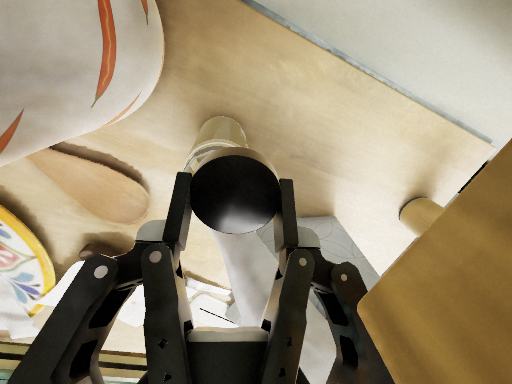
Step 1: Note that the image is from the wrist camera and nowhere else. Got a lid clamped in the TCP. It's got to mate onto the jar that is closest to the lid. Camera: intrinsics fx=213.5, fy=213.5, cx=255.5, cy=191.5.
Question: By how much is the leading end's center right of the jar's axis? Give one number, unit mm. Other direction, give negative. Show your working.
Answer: Leading end at [236, 187], jar at [218, 184]
Gap along the axis ≈ 6.3 mm
Pushed straight on, it lands at [235, 183]
Its miss has a component of 17.2 px right
Scale that way ≈ 1.64 px/mm
Offset = 17.2 / 1.64 = 10.5 mm
So: +10.5
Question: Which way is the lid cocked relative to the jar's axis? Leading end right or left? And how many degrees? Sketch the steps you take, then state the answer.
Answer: Leading end at [236, 187]
10 mm back along its center line: [235, 196]
If it were straight, that would be at [236, 195]
The difference has a component of 1.1 px left
At about 1.82 px/mm, that's 1.1 / 1.82 = 0.6 mm
Its rear end leans asin(0.6 / 10) = 3° that way, so its leading end points right
So: 3° right
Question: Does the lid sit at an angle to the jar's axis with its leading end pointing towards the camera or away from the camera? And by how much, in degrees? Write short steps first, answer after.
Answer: If it were straight, the lid would be seen about 27° from end-on
It's seen about 28° from end-on
Its rear end leans 28 - 27 = 1° away from the camera, so its leading end points towards the camera
So: 1° towards
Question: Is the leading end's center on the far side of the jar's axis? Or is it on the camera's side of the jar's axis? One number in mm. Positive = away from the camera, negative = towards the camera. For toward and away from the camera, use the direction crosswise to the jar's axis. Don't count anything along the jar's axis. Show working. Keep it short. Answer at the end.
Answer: Leading end at [236, 187], jar at [218, 184]
Gap along the axis ≈ 6.3 mm
Pushed straight on, it lands at [235, 183]
Its miss has a component of 2.4 px towards the camera
Scale that way ≈ 1.46 px/mm
Offset = 2.4 / 1.46 = 1.6 mm
So: -1.6
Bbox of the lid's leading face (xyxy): [192, 146, 278, 221]
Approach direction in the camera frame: [-0.11, -0.47, 0.87]
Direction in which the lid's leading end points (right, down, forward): [-0.04, -0.49, 0.87]
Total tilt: 4°
